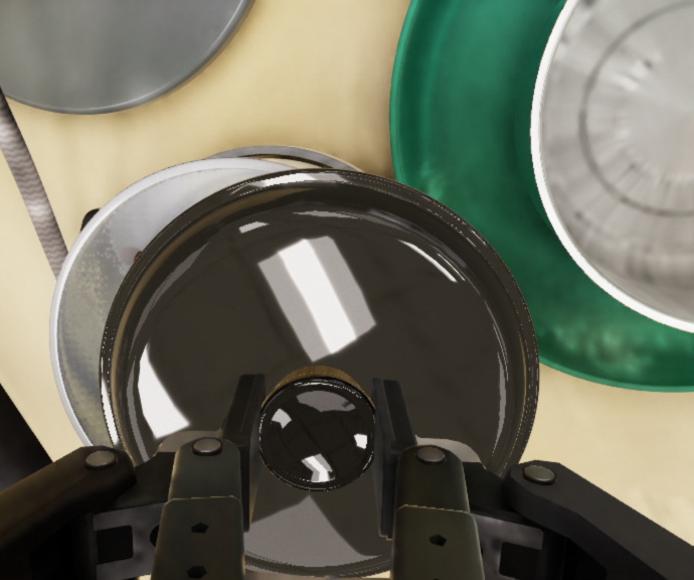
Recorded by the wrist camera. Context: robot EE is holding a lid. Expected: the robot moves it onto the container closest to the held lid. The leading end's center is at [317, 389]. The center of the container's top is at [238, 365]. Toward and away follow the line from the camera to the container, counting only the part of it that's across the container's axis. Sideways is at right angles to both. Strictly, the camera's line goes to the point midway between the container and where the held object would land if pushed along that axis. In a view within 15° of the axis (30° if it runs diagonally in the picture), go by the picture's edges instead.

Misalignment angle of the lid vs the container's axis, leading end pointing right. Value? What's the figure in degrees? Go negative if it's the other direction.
-6
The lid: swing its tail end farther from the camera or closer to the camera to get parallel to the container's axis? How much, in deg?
farther, 4°
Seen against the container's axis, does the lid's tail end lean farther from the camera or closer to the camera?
closer
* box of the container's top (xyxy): [49, 157, 446, 542]
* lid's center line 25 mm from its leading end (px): [317, 430]
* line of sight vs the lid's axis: 23°
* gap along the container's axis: 12 mm
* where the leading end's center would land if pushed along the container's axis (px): [323, 373]
